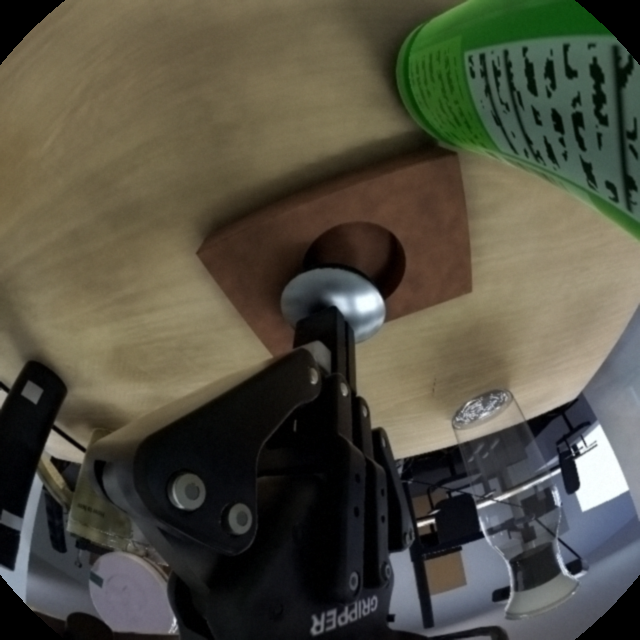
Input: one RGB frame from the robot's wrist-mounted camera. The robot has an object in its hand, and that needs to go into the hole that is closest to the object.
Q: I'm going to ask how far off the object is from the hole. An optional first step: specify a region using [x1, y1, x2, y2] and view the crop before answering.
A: [190, 120, 470, 400]
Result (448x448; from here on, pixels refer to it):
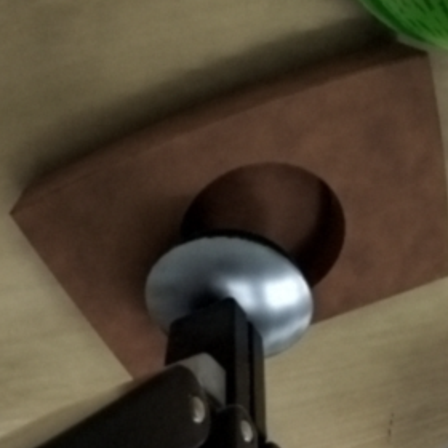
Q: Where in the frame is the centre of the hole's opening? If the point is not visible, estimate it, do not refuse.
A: (264, 241)
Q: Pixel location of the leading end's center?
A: (230, 289)
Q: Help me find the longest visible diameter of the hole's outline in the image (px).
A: 168 px
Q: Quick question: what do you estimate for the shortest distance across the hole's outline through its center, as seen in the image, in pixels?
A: 141 px
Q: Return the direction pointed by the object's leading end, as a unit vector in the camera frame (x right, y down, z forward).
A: [0.15, -0.71, 0.69]
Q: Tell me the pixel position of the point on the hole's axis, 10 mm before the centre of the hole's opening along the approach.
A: (270, 259)
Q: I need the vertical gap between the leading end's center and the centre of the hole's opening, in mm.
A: 6.0 mm
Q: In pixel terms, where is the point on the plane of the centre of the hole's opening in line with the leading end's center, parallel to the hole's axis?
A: (228, 277)
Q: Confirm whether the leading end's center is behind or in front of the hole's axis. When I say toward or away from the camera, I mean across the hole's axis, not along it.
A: behind
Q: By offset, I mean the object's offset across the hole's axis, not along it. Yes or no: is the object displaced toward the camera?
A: No
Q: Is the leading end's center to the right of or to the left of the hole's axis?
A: left
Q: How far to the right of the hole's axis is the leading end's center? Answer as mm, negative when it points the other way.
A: -13.7
